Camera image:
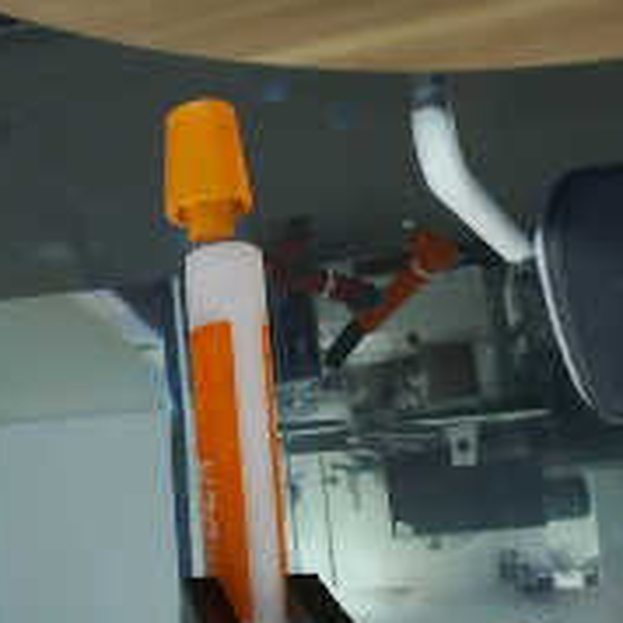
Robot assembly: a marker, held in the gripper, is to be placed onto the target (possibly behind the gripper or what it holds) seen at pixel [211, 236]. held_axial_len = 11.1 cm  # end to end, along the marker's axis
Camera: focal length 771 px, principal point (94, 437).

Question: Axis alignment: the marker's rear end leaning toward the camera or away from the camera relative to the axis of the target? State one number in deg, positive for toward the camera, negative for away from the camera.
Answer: 5
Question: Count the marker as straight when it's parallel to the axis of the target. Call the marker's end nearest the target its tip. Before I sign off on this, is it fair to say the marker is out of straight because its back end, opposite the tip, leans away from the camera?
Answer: No
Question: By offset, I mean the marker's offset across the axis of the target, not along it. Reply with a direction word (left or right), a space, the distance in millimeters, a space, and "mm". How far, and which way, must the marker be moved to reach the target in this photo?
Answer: left 2.1 mm
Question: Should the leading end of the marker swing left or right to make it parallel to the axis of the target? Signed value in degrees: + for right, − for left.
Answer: -1
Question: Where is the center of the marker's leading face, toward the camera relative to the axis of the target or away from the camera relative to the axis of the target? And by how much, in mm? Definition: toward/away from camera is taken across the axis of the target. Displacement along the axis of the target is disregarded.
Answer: Hard to tell from this view: somewhere between 9.0 mm toward and 2.0 mm away. A closer look or another angle would help.
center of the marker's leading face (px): (222, 257)
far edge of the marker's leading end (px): (223, 270)
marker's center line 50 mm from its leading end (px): (239, 477)
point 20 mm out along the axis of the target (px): (219, 323)
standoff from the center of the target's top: 5.0 mm
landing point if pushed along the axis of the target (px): (220, 235)
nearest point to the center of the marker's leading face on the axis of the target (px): (213, 258)
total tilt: 5 deg
